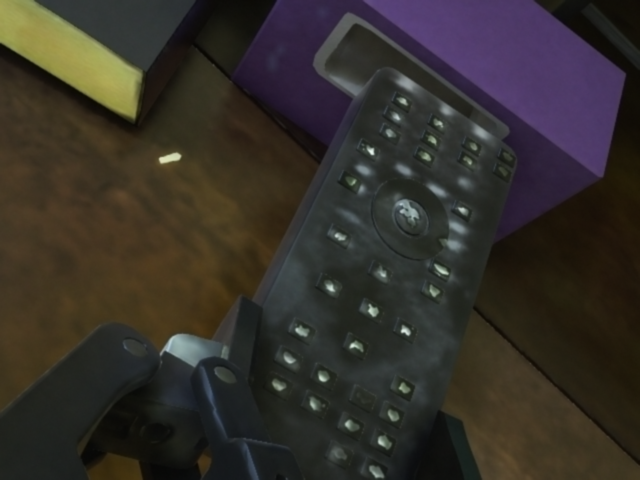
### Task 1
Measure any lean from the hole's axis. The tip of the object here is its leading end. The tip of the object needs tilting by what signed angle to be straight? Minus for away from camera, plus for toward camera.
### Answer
-3°
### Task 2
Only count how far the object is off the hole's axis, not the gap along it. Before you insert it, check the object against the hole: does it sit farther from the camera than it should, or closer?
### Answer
Closer
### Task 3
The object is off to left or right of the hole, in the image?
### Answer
Right
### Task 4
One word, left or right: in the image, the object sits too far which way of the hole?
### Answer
right
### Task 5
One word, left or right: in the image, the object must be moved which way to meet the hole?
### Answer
left
